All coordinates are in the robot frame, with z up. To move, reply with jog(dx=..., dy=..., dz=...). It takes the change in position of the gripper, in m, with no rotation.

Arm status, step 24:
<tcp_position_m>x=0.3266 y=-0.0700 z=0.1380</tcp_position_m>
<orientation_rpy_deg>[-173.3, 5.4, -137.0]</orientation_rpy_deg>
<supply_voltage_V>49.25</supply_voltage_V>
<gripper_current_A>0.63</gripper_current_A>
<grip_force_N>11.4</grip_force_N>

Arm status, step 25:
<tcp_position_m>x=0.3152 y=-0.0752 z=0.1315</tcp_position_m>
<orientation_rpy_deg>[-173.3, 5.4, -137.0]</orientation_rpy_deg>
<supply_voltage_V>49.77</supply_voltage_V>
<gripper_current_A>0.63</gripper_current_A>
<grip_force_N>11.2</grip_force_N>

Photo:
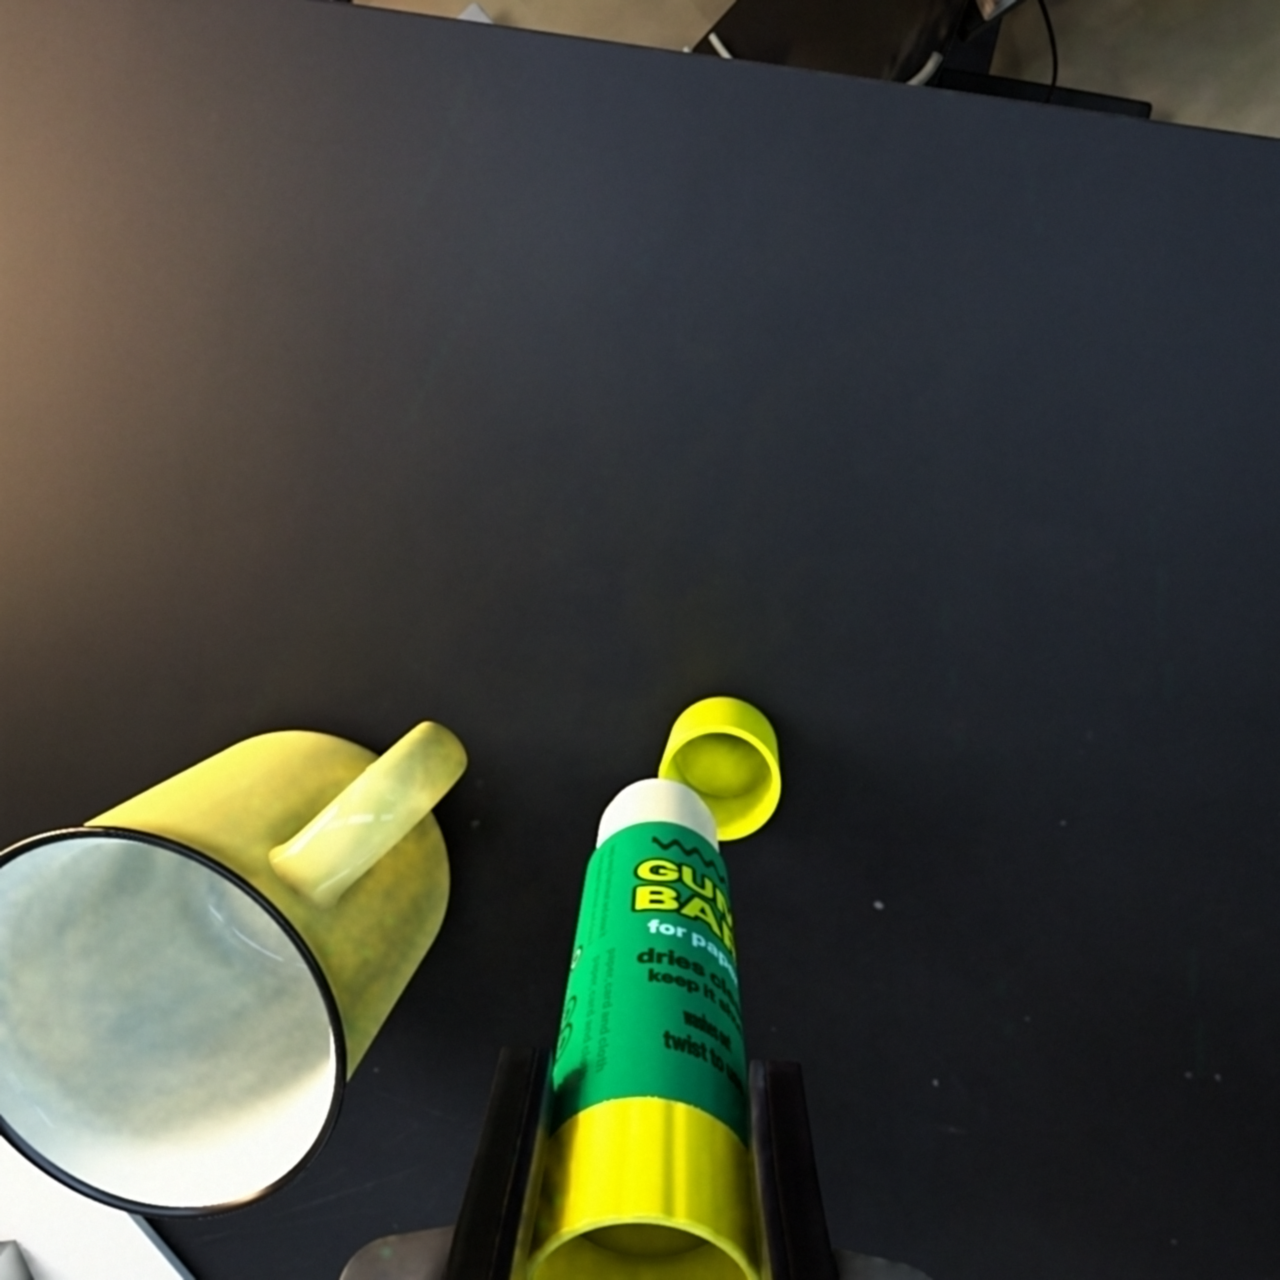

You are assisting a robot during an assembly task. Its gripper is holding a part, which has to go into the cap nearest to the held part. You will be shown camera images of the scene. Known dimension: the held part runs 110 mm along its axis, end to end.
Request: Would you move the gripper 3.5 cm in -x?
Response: jog(dx=-0.0350, dy=0.0000, dz=0.0000)
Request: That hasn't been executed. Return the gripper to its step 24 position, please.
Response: jog(dx=0.0114, dy=0.0052, dz=0.0065)
